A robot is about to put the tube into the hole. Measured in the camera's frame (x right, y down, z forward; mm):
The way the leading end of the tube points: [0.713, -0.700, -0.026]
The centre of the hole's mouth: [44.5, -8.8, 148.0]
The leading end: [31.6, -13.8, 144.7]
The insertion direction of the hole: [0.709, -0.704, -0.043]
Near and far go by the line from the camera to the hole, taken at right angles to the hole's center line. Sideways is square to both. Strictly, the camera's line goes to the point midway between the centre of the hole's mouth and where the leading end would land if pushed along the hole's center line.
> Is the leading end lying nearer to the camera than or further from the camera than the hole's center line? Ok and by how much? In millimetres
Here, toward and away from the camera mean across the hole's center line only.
nearer, 5 mm
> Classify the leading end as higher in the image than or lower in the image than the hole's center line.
higher
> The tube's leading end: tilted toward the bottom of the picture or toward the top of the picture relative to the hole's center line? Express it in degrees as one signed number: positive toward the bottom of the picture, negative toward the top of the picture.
0.2
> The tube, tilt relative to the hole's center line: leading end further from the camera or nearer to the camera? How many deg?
further, 1.0°
